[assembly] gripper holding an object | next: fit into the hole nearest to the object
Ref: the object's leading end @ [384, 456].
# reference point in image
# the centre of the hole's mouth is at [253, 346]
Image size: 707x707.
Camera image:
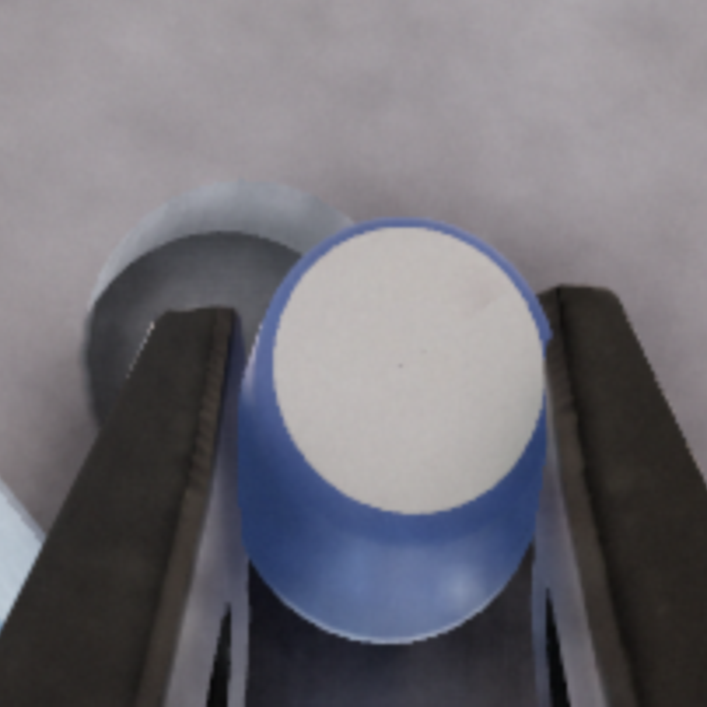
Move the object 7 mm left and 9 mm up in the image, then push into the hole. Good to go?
Not yet. Tilt the object's back end 10° right, pivoting on its leading end. Then make that move, and guide it straight in.
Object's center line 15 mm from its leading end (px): [408, 364]
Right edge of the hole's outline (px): [416, 362]
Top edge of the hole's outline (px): [263, 181]
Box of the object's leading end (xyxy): [224, 294, 542, 645]
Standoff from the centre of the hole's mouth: 9 mm
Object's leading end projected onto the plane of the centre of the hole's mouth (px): [348, 500]
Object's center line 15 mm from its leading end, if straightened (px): [454, 372]
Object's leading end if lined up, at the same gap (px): [281, 295]
